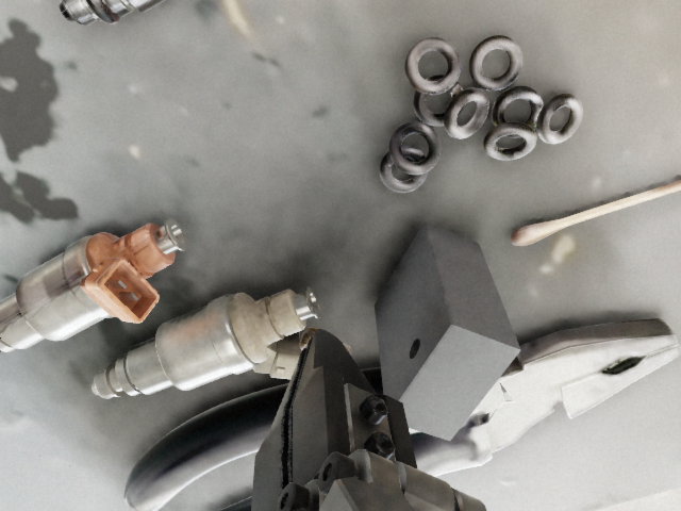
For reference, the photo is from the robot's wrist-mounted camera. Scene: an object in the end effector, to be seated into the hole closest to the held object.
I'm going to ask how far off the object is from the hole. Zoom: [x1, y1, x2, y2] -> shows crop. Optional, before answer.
[240, 240, 450, 450]
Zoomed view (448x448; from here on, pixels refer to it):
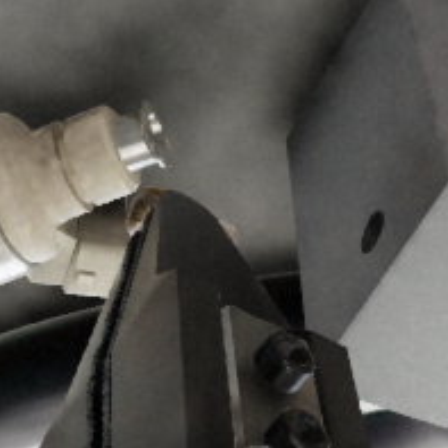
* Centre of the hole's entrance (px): [372, 231]
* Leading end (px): [231, 243]
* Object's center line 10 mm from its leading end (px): [162, 218]
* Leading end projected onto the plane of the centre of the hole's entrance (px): [337, 279]
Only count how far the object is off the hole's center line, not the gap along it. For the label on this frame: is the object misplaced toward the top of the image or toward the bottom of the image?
Bottom
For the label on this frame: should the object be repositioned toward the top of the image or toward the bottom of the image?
Top
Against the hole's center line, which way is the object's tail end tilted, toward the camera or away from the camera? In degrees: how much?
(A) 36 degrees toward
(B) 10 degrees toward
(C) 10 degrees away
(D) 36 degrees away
B
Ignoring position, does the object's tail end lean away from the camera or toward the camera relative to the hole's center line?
Toward
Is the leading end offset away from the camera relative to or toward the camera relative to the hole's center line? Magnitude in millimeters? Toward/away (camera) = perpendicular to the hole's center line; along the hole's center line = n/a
Away, 5.8 mm
